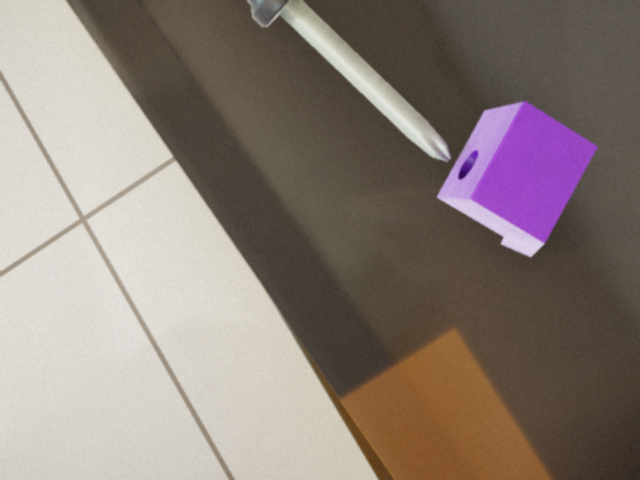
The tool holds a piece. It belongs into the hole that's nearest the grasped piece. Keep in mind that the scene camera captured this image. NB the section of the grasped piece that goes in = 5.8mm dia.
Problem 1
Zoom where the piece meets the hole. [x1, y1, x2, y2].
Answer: [350, 50, 550, 250]
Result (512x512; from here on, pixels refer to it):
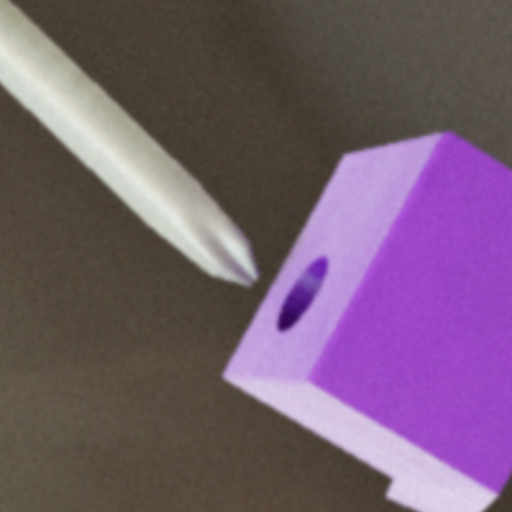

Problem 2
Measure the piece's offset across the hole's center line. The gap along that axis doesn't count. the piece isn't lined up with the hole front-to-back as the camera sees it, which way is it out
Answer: back, away from the camera

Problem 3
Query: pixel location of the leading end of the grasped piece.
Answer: (253, 280)

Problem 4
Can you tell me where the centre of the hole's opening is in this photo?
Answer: (302, 294)

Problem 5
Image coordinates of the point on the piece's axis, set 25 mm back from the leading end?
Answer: (59, 94)

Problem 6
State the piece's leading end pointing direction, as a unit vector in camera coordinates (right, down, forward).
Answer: [0.73, 0.66, 0.17]

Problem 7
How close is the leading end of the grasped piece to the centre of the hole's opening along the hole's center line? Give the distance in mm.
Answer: 2.2 mm

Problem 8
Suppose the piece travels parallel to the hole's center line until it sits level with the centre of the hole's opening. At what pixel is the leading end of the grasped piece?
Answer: (273, 292)
